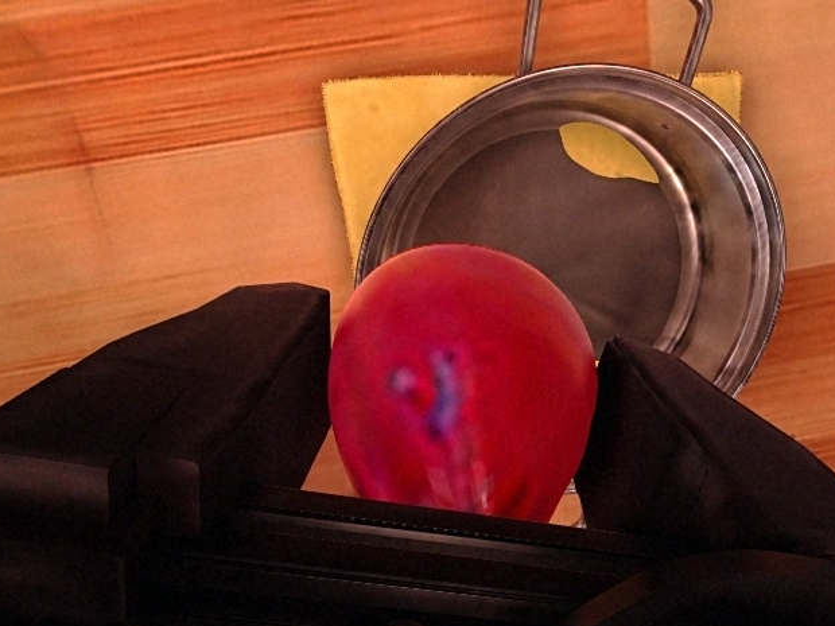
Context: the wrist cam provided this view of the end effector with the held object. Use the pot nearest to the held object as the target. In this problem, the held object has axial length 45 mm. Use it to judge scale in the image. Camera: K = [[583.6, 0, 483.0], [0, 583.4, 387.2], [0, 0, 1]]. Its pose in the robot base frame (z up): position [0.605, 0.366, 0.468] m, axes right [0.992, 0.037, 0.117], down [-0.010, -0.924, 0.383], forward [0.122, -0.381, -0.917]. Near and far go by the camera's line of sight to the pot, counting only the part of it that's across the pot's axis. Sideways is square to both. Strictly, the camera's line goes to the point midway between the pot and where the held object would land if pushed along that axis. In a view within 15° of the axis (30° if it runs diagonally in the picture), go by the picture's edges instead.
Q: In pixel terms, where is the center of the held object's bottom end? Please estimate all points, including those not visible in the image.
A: (457, 368)
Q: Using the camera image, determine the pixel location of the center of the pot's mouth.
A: (577, 308)
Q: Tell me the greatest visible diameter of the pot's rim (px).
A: 441 px
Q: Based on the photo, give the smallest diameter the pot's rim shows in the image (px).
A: 392 px
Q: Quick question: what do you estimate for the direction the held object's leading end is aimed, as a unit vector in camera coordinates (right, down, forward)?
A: [-0.06, -0.38, 0.92]
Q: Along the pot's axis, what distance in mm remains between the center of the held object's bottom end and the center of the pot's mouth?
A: 33.8 mm
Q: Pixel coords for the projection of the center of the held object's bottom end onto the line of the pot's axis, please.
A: (627, 357)
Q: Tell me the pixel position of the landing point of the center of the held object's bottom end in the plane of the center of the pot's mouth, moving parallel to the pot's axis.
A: (446, 315)
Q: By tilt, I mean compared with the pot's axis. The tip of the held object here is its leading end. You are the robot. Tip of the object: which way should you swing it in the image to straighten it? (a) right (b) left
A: b
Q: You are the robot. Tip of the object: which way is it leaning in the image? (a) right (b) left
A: a
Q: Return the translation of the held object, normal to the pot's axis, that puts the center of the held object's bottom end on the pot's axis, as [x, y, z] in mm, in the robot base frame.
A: [30.1, 1.9, 0.0]
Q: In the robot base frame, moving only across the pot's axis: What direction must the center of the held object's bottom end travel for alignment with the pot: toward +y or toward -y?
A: +y
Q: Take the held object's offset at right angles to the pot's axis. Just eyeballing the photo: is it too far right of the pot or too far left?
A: It's too far left.
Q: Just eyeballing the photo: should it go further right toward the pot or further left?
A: It should go further right.
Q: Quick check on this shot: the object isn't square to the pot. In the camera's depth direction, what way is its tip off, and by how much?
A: Away from the camera, 1.9°
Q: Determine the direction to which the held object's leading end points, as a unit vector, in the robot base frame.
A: [0.06, 0.00, -1.00]
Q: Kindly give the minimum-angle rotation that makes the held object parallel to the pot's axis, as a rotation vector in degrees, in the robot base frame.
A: [0, 3, 0]
